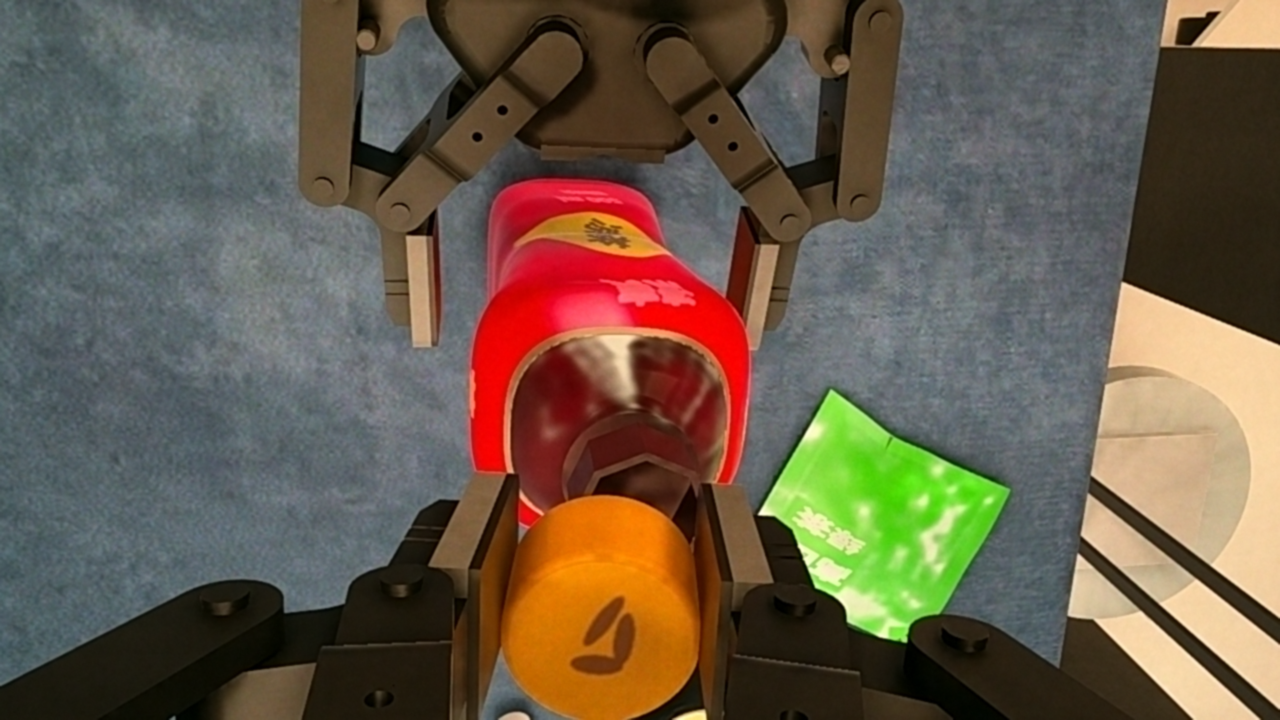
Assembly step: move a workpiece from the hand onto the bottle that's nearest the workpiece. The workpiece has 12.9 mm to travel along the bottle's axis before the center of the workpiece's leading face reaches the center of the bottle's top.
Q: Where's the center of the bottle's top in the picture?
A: (642, 518)
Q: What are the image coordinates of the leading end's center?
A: (604, 577)
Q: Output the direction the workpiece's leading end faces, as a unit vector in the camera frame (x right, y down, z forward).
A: [-0.01, -0.34, 0.94]
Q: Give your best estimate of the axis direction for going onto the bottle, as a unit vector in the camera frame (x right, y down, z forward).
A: [-0.12, -0.31, 0.94]
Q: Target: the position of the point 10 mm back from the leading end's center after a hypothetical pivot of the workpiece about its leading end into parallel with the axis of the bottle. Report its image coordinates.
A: (610, 610)
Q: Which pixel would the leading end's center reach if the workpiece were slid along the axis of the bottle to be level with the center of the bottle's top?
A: (597, 539)
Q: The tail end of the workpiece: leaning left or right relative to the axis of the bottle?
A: Left
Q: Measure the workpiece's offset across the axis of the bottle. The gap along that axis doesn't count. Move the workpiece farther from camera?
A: No
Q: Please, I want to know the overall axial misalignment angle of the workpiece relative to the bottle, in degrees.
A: 7
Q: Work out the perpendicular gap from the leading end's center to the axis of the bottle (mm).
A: 9
